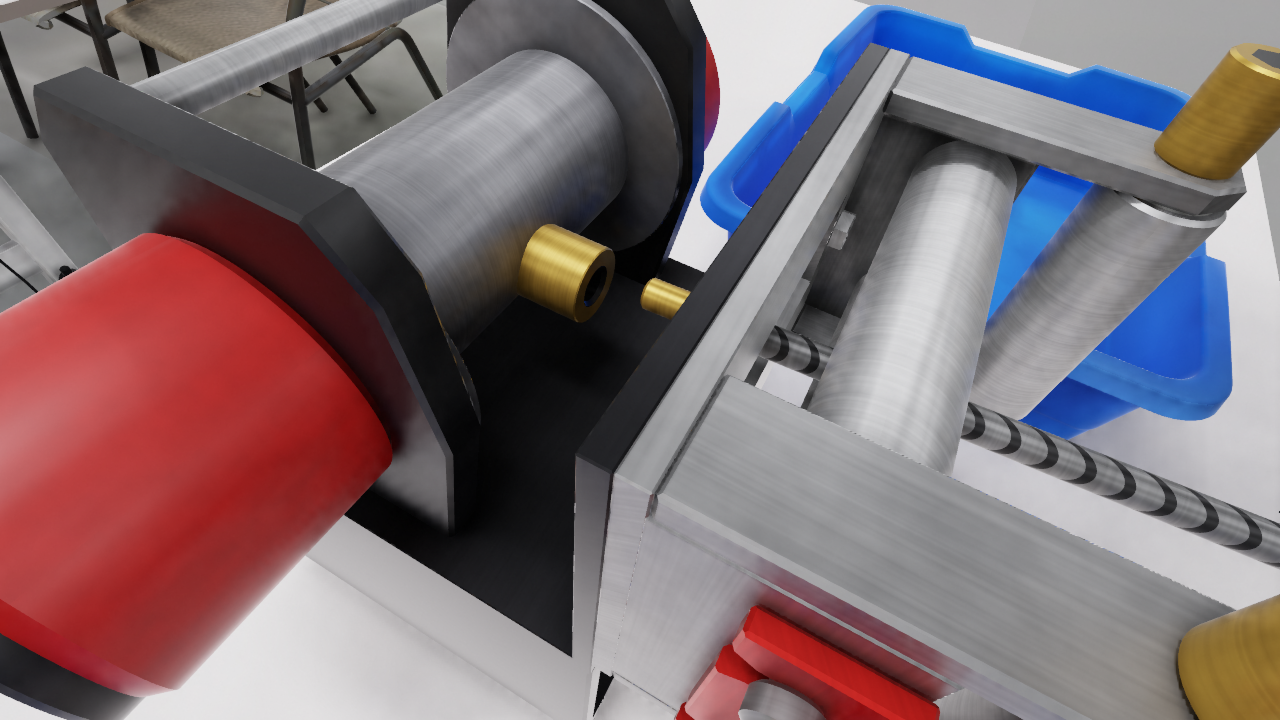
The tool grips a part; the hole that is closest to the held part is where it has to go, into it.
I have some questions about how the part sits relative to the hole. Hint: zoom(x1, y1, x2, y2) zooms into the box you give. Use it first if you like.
zoom(570, 220, 690, 340)
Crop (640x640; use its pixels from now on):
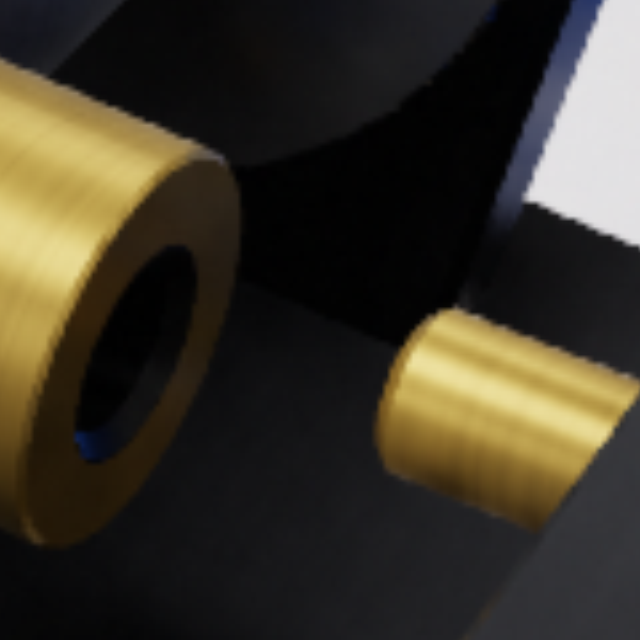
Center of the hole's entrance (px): (136, 353)
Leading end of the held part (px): (408, 385)
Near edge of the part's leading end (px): (384, 373)
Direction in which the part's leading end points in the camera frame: [-0.89, -0.39, 0.26]
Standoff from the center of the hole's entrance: 12.6 mm
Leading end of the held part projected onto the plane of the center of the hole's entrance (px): (170, 276)
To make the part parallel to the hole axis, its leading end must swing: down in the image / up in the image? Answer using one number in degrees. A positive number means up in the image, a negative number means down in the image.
+2
